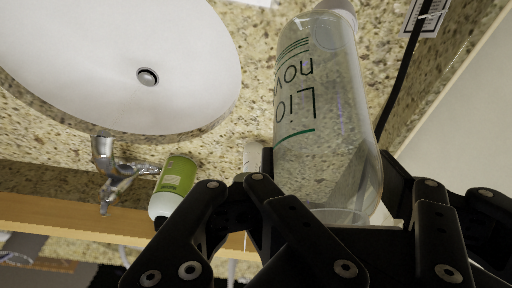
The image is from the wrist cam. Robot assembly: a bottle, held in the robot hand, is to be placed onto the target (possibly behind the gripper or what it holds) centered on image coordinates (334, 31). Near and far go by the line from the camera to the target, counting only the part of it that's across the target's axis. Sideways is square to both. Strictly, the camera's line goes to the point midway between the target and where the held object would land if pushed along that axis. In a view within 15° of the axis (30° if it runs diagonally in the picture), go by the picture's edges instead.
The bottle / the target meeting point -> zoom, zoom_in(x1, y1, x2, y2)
zoom_in(200, 0, 410, 210)
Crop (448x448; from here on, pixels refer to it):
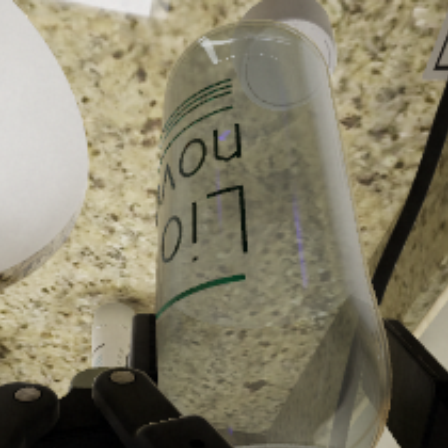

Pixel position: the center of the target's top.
(287, 67)

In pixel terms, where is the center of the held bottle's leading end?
(244, 87)

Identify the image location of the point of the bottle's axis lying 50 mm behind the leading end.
(252, 200)

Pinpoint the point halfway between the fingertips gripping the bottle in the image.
(256, 339)

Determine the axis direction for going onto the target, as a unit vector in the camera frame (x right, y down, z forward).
[0.06, -0.71, 0.70]

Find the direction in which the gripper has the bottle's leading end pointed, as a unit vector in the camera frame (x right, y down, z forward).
[0.05, -0.87, 0.49]

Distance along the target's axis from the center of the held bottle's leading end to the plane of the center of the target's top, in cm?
0.74 cm

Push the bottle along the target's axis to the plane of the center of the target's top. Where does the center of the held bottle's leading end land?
(242, 78)

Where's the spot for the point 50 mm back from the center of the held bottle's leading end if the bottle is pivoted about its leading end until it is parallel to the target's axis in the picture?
(258, 165)

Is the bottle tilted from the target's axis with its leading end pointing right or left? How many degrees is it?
right, 5 degrees

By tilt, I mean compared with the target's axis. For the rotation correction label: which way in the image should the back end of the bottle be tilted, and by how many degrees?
Right, 5°

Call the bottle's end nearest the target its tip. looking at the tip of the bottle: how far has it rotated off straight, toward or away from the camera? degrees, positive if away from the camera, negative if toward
-15°
